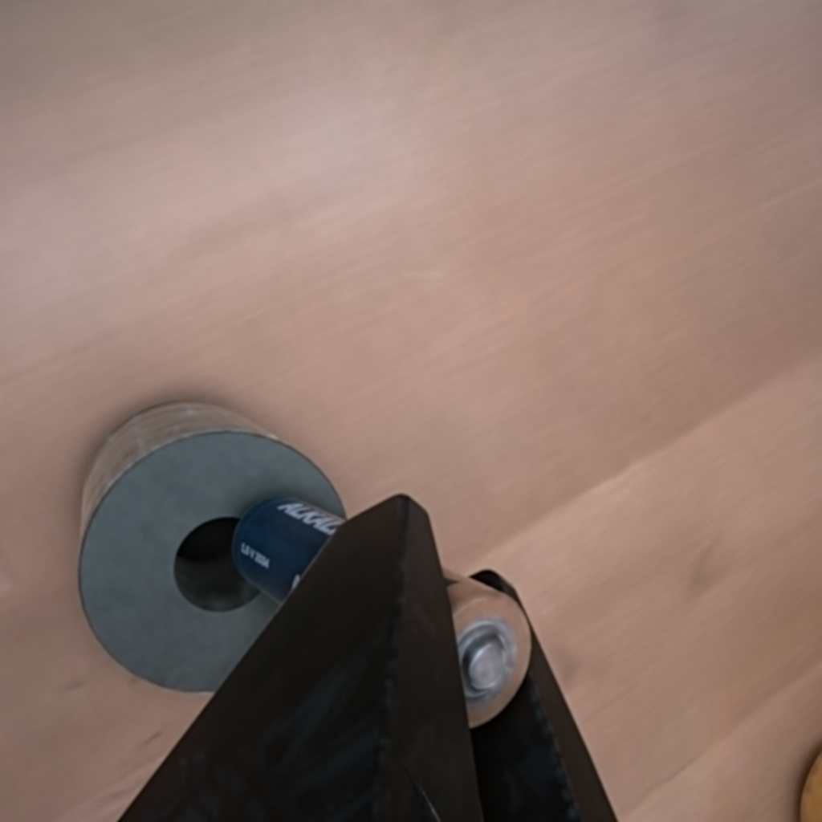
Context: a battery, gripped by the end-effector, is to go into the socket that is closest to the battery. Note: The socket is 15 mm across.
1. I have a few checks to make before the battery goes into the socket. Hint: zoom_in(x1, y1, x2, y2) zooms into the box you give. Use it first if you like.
zoom_in(110, 380, 420, 690)
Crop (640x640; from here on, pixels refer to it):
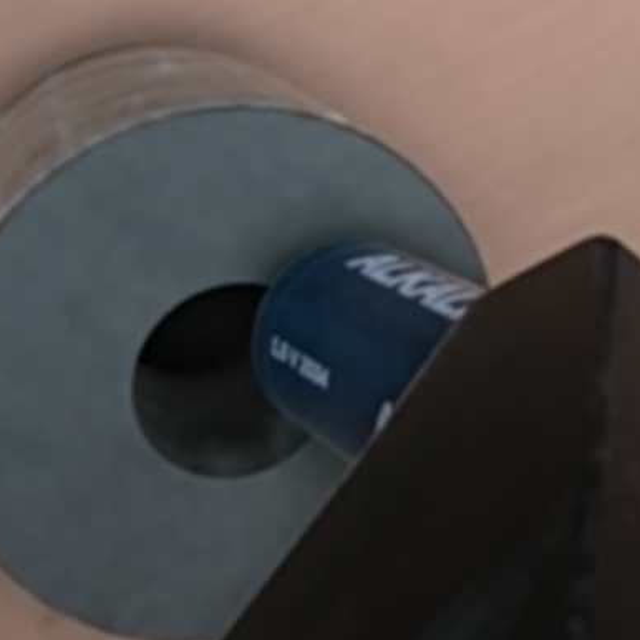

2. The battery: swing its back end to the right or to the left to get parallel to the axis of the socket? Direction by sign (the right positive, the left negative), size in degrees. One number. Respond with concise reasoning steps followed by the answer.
Leading end at (340, 330)
10 mm back along its center line: (402, 367)
If it were straight, that would be at (372, 369)
The difference has a component of 31.1 px to the right
At about 14.47 px/mm, that's 31.1 / 14.47 = 2.1 mm
Its back end leans asin(2.1 / 10) = 12° that way, so its leading end points to the left
Final answer: -12

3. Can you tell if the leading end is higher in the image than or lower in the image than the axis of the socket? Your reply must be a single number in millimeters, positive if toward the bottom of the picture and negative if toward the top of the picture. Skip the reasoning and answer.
-4.0

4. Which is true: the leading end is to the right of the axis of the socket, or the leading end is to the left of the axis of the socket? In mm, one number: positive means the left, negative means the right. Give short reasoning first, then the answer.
Leading end at (340, 330), socket at (236, 381)
Gap along the axis ≈ 3.5 mm
Pushed straight in, it lands at (330, 319)
Its miss has a component of 96.6 px to the right
Scale that way ≈ 13.48 px/mm
Offset = 96.6 / 13.48 = 7.2 mm
Final answer: -7.2
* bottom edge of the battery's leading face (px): (341, 423)
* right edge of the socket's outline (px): (336, 369)
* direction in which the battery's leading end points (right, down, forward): [-0.57, -0.11, 0.82]
